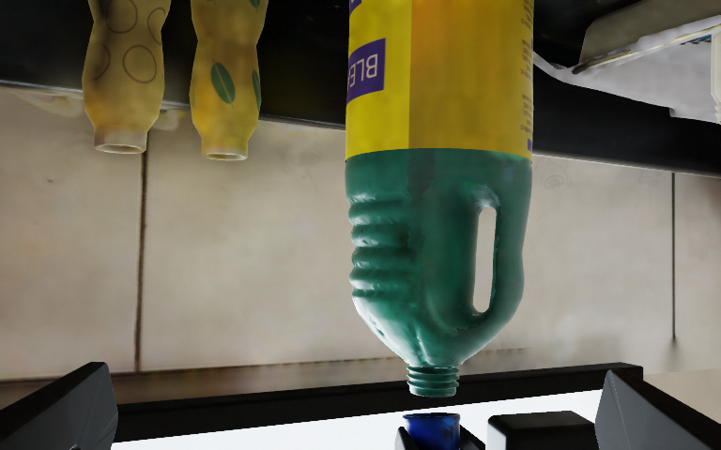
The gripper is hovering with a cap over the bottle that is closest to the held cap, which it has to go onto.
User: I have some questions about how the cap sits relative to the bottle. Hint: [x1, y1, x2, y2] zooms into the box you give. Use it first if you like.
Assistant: [390, 350, 490, 450]
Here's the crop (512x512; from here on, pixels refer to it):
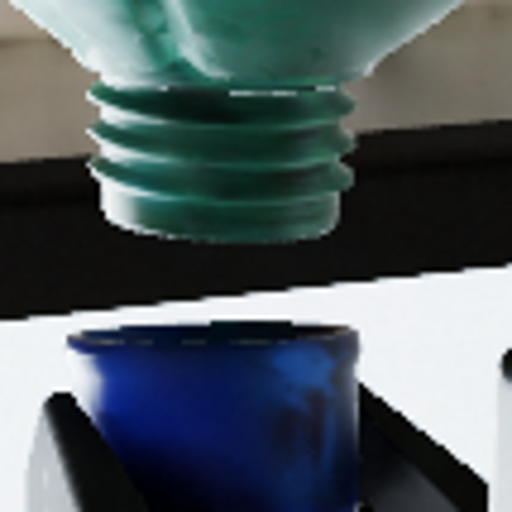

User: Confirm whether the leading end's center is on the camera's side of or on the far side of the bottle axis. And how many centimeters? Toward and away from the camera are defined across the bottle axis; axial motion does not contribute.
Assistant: Can't tell exactly from this view: somewhere between 0.40 cm to the camera's side and 0.80 cm to the far side. A closer look or another angle would help.

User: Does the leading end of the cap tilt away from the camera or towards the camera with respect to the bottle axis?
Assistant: Away

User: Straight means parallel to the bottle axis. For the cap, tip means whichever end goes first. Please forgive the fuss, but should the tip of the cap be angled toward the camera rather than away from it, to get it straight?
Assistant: Yes

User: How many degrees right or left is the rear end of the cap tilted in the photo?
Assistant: 4° right.

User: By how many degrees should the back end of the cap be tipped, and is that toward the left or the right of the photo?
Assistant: 4°, toward the left.

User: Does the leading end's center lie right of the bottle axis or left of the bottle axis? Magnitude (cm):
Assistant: Left, 0.08 cm

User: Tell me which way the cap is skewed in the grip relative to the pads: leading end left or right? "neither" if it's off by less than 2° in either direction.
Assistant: neither

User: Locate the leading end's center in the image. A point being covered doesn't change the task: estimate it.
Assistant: (211, 332)

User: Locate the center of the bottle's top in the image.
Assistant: (220, 217)

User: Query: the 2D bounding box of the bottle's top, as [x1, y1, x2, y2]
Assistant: [102, 193, 337, 243]

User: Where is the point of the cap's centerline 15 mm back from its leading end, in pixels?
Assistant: (218, 466)

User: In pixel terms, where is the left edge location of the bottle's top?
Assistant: (102, 211)

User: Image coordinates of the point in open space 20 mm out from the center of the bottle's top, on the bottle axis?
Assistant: (216, 391)

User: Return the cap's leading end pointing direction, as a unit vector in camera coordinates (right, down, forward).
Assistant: [-0.03, -0.98, 0.22]

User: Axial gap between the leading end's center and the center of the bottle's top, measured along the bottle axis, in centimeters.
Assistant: 1.38 cm

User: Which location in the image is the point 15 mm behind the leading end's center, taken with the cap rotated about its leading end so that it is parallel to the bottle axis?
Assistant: (208, 462)

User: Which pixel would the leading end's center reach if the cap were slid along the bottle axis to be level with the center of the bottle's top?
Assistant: (213, 213)

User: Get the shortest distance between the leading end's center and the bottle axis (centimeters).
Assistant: 0.24 cm
